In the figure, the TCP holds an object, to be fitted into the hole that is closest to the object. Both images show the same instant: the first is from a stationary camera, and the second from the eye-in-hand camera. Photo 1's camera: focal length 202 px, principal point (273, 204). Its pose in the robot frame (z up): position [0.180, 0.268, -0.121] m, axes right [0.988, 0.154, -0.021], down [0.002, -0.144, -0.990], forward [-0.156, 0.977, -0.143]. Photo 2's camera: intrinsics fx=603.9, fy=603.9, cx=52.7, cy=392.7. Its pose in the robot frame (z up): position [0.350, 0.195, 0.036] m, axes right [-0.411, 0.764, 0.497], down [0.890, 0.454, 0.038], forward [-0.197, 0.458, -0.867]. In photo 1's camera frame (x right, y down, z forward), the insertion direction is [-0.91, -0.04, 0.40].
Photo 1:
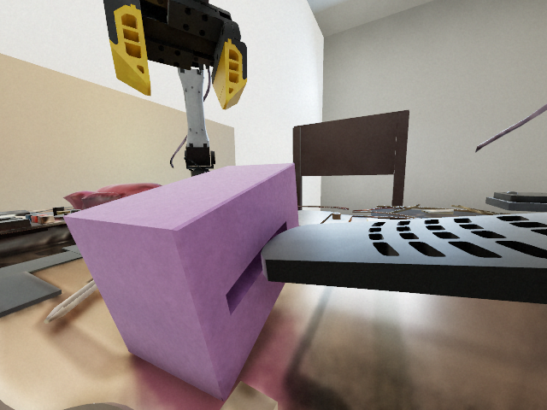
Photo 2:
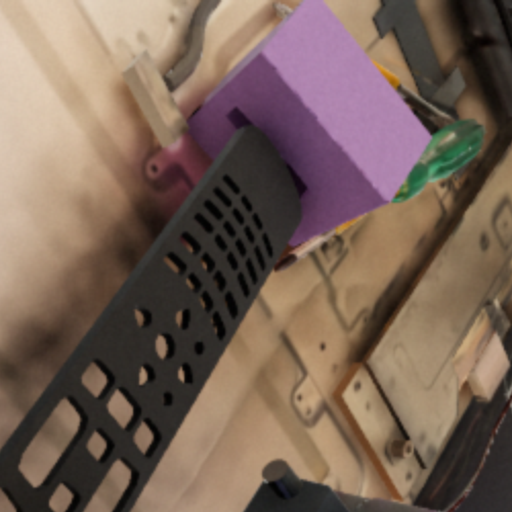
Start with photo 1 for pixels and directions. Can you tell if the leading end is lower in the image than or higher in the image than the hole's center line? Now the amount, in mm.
5.0 mm higher

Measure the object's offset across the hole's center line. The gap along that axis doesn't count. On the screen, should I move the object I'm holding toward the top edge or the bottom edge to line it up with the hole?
bottom

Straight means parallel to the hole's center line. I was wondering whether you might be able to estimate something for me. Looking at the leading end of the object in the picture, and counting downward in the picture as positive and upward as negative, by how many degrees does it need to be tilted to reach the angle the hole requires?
-6.7°

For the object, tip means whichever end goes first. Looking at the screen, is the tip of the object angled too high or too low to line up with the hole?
Too low

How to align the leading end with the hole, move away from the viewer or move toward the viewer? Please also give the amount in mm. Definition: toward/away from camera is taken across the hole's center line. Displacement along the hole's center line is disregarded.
3.2 mm toward

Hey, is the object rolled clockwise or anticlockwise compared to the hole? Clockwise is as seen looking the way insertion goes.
clockwise

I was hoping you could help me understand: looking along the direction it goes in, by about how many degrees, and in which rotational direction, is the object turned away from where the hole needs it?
13.5° clockwise

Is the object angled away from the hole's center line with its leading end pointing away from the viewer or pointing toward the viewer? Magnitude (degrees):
3.6° away
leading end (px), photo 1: (277, 244)
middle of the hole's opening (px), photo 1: (265, 255)
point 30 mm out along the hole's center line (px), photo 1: (346, 267)
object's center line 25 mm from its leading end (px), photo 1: (341, 243)
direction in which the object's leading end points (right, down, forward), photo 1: [-0.90, 0.09, 0.43]
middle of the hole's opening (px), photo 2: (269, 154)
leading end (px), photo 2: (277, 165)
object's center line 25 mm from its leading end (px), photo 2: (255, 199)
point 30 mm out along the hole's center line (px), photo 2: (235, 197)
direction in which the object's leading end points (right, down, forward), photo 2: [0.53, -0.73, 0.42]
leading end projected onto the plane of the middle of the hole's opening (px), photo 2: (281, 160)
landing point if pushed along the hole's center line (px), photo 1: (270, 243)

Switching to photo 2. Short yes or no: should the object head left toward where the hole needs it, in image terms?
Yes

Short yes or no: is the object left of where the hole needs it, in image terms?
No
